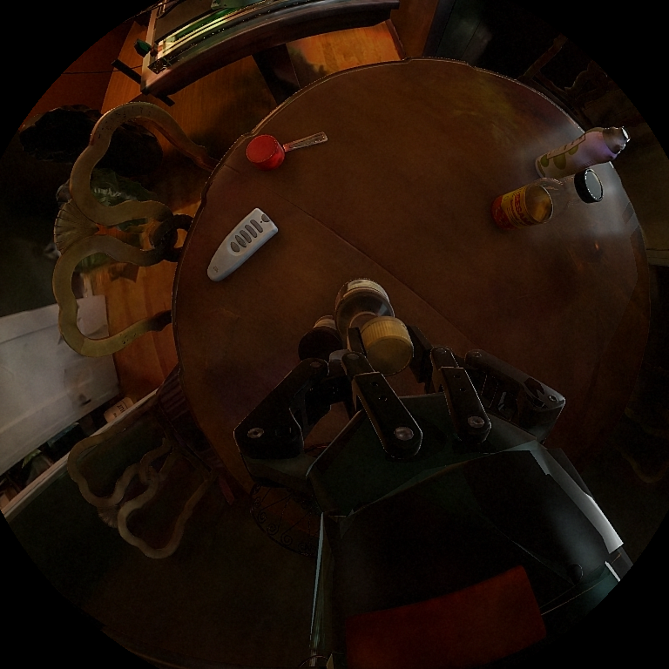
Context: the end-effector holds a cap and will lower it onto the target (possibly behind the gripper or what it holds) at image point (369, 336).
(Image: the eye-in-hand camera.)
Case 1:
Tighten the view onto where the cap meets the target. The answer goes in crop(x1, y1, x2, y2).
crop(330, 270, 440, 380)
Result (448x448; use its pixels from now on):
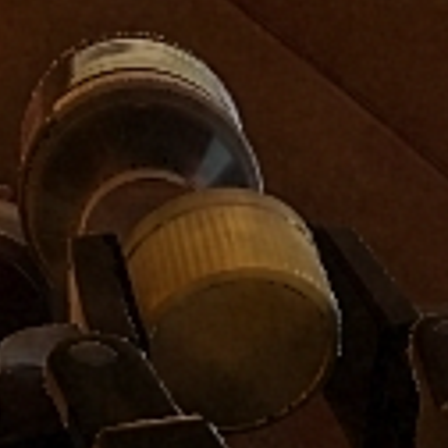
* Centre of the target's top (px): (159, 271)
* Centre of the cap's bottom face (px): (215, 277)
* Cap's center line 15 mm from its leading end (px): (231, 338)
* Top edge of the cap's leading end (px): (227, 186)
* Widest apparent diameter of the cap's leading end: 207 px
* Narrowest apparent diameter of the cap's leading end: 167 px
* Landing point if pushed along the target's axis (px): (206, 258)
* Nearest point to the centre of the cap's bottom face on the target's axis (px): (164, 292)
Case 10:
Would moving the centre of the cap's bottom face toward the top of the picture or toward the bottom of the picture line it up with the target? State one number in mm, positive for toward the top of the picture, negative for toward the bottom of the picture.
-3
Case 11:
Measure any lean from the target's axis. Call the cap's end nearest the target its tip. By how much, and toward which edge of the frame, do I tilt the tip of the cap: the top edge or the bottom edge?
21.6° toward the bottom edge
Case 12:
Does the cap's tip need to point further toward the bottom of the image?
Yes
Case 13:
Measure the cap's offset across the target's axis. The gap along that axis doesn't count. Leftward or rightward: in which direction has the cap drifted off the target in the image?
Rightward
